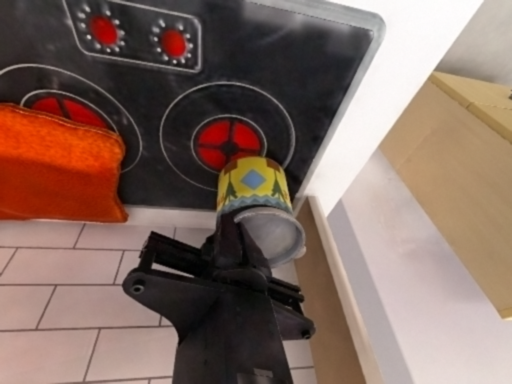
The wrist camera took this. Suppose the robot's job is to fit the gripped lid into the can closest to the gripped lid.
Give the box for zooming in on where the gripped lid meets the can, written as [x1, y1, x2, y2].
[180, 140, 350, 310]
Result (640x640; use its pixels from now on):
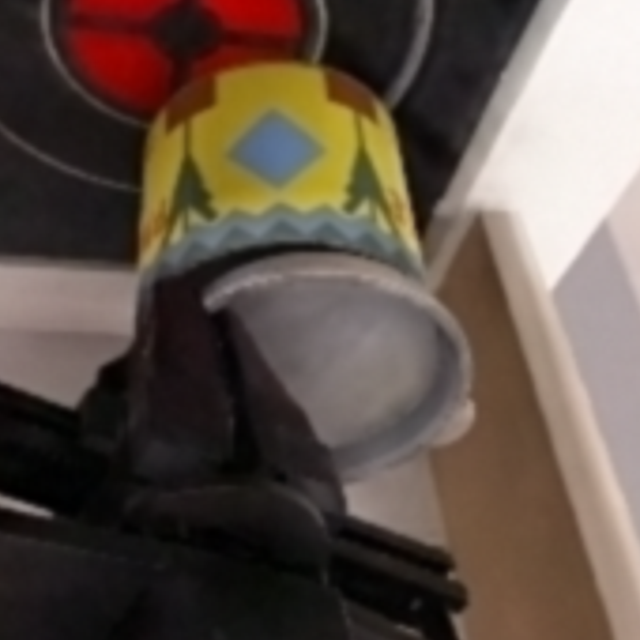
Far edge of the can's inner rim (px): (290, 395)
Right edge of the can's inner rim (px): (421, 318)
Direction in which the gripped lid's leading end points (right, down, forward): [-0.05, -0.59, 0.80]
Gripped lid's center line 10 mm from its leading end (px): (311, 394)
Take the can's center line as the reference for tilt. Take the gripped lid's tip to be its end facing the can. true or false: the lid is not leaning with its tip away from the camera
false
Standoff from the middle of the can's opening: 6.6 mm
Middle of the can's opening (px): (283, 329)
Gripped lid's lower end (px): (307, 356)
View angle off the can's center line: 58 degrees
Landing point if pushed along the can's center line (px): (305, 329)
